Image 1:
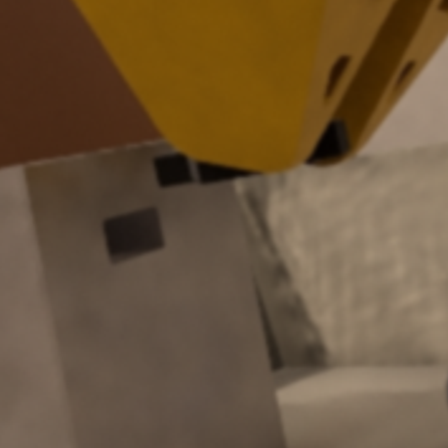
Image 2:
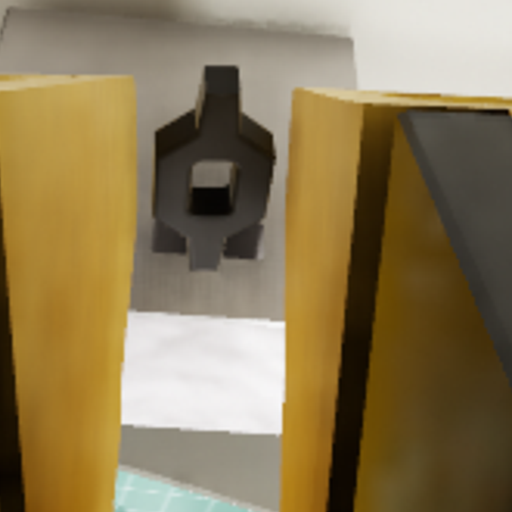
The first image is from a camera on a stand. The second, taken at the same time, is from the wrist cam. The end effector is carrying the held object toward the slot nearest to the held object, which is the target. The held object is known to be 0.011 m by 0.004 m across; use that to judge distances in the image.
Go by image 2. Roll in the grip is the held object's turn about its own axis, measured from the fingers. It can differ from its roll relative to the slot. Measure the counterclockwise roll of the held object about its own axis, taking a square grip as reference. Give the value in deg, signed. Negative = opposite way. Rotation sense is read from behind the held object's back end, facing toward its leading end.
5

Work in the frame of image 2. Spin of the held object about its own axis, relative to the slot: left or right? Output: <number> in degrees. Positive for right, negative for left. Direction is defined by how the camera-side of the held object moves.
4

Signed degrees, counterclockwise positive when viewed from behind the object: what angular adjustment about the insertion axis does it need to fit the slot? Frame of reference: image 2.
-4

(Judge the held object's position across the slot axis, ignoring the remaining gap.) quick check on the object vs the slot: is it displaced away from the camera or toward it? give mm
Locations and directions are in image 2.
toward the camera, 7.1 mm

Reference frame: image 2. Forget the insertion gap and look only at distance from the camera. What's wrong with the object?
Too close to the camera.

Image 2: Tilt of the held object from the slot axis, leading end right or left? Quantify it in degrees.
Right, 1 degree
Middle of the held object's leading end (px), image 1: (162, 170)
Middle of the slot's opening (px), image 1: (134, 234)
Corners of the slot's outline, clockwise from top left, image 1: (101, 220), (156, 205), (165, 247), (110, 265)
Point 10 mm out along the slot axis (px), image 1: (204, 223)
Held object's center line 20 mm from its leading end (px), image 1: (310, 142)
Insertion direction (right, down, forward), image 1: [-0.86, 0.19, 0.47]
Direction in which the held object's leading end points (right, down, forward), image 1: [-0.87, 0.19, 0.46]
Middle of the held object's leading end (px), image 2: (202, 257)
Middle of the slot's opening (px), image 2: (208, 237)
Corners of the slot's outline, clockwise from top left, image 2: (153, 214), (263, 222), (264, 260), (150, 252)
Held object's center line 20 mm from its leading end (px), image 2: (218, 112)
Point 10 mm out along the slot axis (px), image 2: (216, 174)
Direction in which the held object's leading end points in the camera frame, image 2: [-0.09, 0.72, 0.69]
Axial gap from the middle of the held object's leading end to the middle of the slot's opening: 5.1 mm
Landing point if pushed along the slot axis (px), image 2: (198, 288)
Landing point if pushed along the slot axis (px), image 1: (127, 177)
